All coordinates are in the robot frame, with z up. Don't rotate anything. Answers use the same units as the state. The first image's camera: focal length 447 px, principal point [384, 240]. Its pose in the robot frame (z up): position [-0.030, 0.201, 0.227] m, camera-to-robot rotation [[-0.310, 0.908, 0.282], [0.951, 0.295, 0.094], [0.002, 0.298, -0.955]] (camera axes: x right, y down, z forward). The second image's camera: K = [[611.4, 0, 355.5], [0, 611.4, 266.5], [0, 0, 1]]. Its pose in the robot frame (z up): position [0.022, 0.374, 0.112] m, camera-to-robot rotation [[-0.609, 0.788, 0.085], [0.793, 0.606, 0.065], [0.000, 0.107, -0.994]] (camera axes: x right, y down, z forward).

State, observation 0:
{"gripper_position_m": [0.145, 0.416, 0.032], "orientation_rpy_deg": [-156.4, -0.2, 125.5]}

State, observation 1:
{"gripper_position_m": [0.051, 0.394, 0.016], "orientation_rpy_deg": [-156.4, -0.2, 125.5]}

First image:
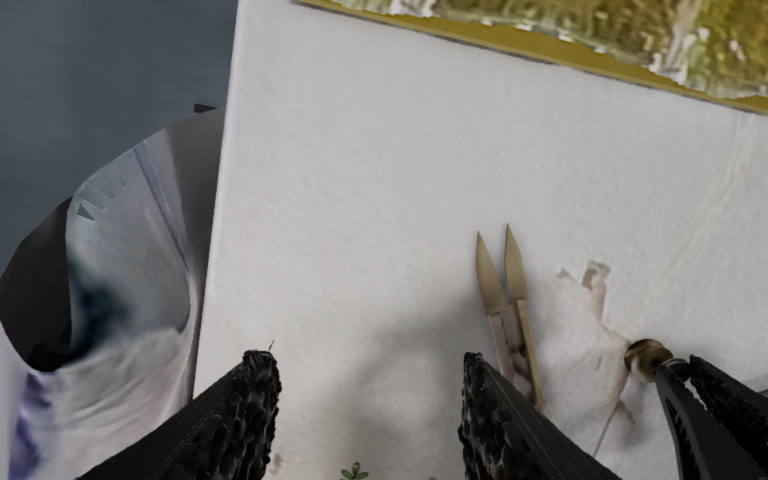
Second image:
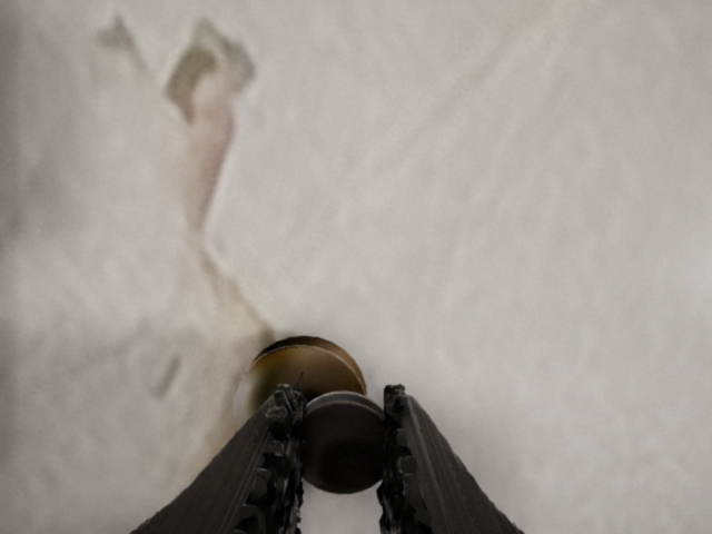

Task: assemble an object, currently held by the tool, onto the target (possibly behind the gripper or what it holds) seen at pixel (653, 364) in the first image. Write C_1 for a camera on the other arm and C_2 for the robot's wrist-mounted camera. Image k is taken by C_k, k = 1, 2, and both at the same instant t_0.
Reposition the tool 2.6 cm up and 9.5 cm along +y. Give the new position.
[0.051, 0.489, 0.042]
